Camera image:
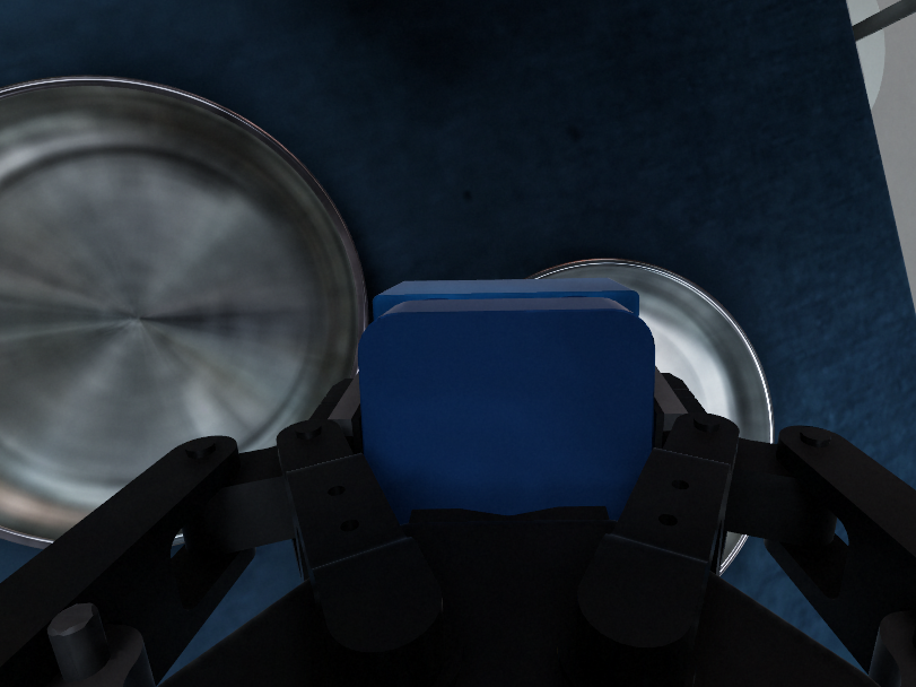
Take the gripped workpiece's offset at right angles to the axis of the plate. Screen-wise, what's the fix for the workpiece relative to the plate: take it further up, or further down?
Take it further down on the screen.

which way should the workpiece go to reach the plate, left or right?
right

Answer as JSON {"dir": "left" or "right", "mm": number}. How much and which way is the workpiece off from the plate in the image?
{"dir": "left", "mm": 41}

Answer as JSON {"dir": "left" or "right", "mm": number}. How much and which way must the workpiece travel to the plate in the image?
{"dir": "right", "mm": 41}

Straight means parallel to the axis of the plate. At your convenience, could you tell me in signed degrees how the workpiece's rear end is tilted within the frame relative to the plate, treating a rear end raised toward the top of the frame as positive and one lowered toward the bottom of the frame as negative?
-5°

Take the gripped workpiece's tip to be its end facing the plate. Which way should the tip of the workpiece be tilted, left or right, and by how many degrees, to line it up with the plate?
Left, 14 degrees

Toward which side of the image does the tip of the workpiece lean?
Right

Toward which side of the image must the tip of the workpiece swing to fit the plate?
Left
